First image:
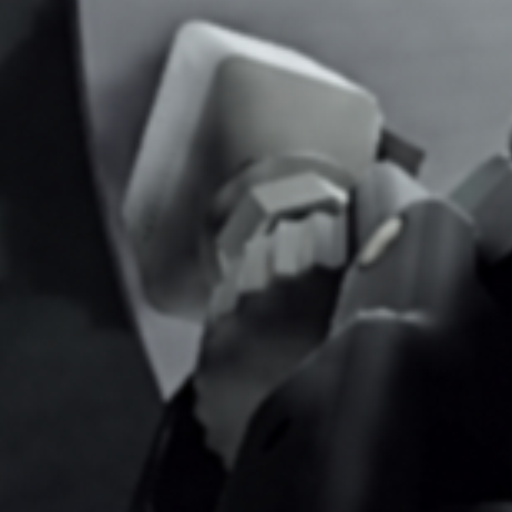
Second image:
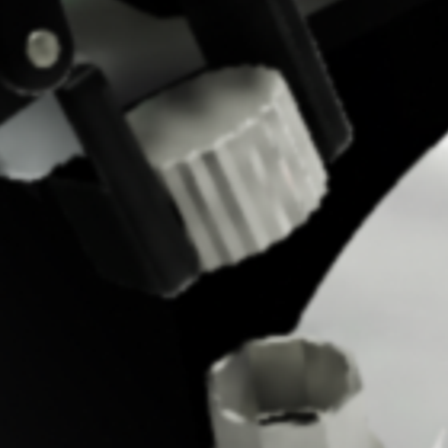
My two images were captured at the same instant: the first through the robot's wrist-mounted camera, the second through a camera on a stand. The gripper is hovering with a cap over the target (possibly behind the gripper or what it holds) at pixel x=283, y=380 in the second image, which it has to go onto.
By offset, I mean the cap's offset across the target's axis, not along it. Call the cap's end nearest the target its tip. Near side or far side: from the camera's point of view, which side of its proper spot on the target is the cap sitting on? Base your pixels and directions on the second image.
Far side
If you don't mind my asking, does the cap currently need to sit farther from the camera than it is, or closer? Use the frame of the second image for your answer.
closer
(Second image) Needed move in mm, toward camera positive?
4.8 mm
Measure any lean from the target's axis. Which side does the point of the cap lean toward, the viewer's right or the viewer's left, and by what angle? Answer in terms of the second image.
The viewer's right, 15°
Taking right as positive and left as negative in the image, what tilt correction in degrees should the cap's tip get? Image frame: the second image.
-15°
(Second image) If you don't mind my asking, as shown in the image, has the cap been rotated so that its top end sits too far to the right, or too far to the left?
Its top end sits 15° too far to the left.
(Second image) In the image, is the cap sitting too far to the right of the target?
No
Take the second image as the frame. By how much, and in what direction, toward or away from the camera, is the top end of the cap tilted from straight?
3° away from the camera
